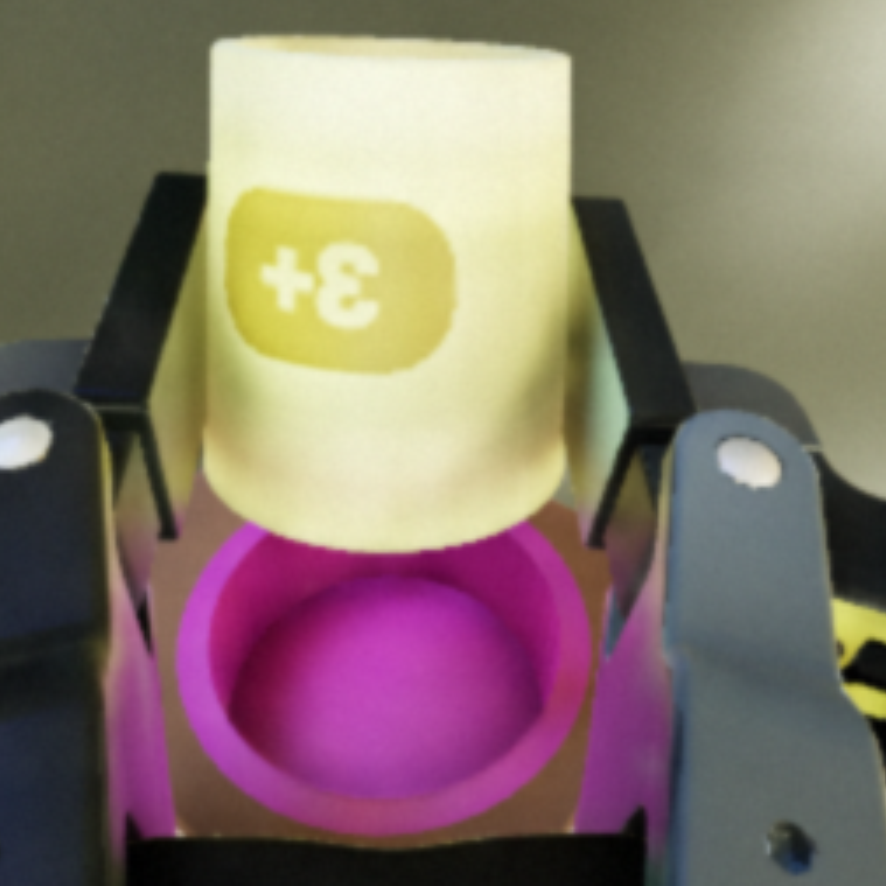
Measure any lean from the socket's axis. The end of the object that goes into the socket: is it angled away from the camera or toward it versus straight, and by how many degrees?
Toward the camera, 13°

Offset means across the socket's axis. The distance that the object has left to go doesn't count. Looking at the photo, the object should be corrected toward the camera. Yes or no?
Yes

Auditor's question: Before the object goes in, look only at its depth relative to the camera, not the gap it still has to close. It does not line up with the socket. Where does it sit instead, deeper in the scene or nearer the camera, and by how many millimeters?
Deeper in the scene, 7.5 mm
